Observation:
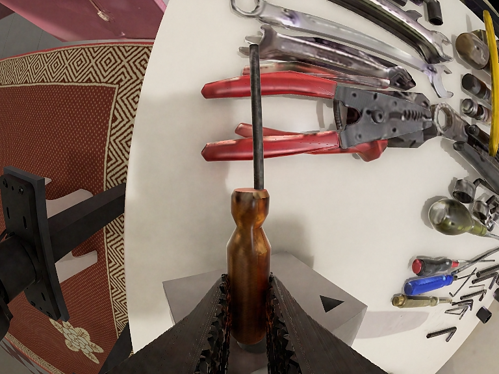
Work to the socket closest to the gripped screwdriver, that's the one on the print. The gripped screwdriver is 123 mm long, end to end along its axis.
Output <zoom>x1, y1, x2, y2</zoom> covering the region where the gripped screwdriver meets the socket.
<zoom>170, 154, 390, 374</zoom>
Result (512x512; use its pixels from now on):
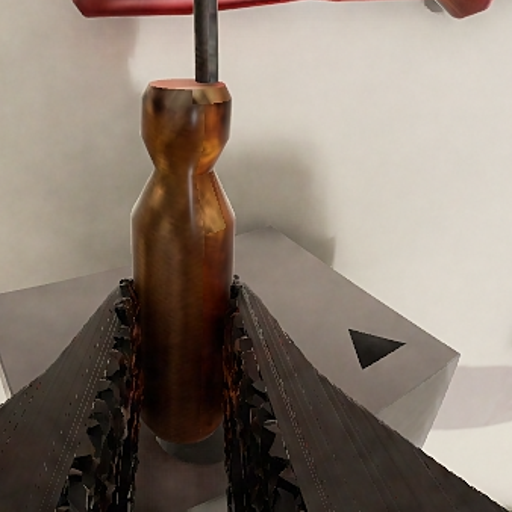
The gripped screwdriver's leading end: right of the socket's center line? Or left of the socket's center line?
Left
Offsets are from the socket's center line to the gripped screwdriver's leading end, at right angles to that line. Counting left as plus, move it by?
-3.8 mm
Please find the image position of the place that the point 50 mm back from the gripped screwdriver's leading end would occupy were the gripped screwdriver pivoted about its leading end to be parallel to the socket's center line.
(183, 202)
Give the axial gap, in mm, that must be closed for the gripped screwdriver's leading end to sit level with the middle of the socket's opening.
3.7 mm
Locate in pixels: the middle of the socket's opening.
(200, 429)
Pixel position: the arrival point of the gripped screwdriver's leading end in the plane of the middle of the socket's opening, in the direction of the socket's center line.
(181, 430)
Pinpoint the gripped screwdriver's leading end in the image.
(181, 419)
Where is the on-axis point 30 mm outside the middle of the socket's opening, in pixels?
(204, 322)
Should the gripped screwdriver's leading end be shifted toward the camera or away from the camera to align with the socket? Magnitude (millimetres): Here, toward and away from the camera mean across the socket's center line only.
Away, 0.3 mm
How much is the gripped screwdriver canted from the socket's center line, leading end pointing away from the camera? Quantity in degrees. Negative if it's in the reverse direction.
-6
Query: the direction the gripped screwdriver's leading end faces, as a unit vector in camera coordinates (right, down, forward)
[-0.01, 0.99, 0.12]
